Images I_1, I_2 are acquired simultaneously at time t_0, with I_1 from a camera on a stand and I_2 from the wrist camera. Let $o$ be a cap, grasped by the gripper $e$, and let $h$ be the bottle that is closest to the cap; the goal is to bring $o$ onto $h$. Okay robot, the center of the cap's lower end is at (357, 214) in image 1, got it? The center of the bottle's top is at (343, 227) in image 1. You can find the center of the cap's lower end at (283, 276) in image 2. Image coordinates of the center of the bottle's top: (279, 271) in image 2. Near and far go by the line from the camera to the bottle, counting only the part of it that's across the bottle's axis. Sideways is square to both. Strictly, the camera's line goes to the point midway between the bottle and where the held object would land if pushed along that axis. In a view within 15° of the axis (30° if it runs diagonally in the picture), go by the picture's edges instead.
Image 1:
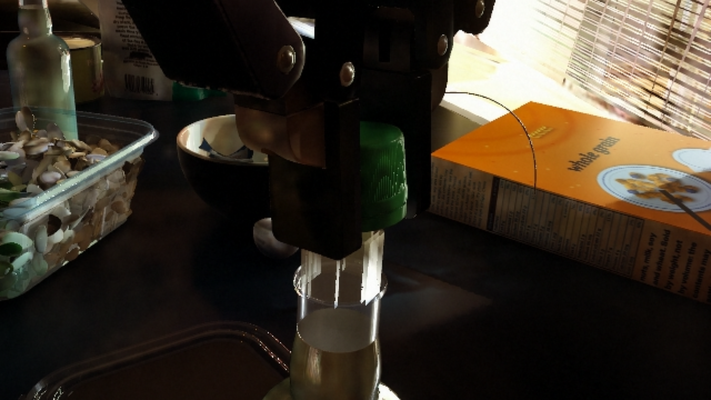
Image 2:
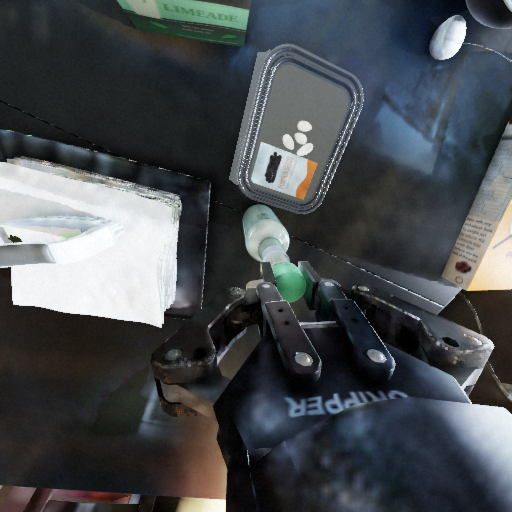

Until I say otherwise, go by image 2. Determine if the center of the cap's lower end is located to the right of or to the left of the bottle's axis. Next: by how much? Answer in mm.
right, 1.8 mm
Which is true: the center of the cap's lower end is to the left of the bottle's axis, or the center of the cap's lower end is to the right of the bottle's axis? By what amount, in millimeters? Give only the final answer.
right, 1.8 mm
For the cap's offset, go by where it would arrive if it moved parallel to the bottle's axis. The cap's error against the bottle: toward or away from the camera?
Away
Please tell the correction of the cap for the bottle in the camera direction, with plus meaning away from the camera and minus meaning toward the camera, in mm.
-2.9 mm
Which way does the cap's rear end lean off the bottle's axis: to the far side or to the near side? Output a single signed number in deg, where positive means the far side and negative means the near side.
-7
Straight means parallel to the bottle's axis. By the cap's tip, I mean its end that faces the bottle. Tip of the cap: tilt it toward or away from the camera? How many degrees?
Toward, 7°
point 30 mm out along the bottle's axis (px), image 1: (349, 113)
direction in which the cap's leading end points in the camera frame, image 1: [0.07, 0.93, 0.35]
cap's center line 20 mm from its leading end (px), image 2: (289, 287)
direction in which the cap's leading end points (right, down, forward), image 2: [-0.06, -0.30, 0.95]
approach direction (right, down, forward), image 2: [-0.10, -0.42, 0.90]
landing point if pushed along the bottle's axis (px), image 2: (282, 273)
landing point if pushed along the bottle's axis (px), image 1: (356, 226)
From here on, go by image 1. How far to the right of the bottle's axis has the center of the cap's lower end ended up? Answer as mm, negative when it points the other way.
3.2
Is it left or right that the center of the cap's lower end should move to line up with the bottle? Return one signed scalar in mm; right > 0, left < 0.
-3.2
